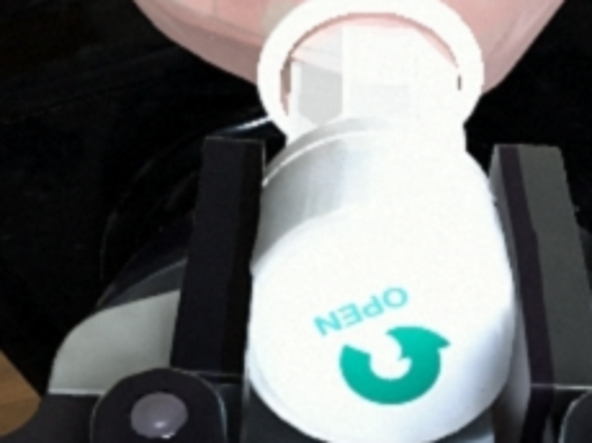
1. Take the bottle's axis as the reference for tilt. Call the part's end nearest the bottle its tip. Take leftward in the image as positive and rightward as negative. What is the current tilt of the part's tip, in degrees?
2°

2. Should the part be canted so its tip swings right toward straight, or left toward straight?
Right

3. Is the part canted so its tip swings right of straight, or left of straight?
Left

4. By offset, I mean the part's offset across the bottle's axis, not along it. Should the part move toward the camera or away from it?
away

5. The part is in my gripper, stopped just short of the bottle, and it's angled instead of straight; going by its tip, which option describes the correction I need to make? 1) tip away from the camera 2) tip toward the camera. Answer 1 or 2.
2
